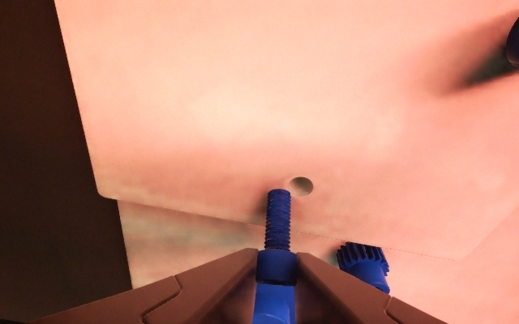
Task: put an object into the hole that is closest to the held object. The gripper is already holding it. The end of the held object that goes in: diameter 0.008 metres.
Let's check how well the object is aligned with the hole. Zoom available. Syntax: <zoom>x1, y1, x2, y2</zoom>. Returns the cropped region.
<zoom>220, 160, 350, 290</zoom>
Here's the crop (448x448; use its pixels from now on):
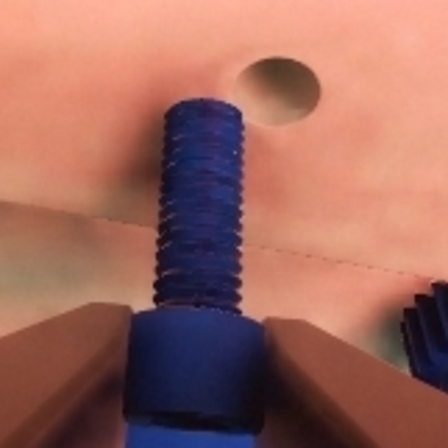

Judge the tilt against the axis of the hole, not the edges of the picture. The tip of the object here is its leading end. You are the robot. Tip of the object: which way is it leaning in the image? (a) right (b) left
a

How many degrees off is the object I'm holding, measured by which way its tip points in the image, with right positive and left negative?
4°

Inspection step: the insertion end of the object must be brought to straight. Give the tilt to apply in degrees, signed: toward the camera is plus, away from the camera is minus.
-25°

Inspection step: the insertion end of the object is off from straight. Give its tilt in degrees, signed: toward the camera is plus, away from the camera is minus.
25°

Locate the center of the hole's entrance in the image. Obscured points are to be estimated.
(275, 94)

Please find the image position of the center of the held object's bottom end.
(204, 116)

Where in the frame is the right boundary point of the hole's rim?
(319, 92)

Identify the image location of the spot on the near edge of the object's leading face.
(200, 98)

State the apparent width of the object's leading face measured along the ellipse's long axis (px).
81 px

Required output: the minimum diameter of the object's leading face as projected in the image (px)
35 px

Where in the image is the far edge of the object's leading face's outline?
(208, 134)

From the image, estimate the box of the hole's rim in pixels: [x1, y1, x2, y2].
[233, 58, 319, 127]

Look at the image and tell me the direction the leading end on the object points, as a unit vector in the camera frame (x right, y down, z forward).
[0.08, -0.83, 0.55]

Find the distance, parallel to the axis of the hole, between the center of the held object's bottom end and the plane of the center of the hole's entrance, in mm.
4 mm

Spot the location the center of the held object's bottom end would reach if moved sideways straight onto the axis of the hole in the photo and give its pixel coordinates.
(278, 116)

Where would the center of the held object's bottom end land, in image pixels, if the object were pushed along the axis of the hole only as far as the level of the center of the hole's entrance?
(204, 94)
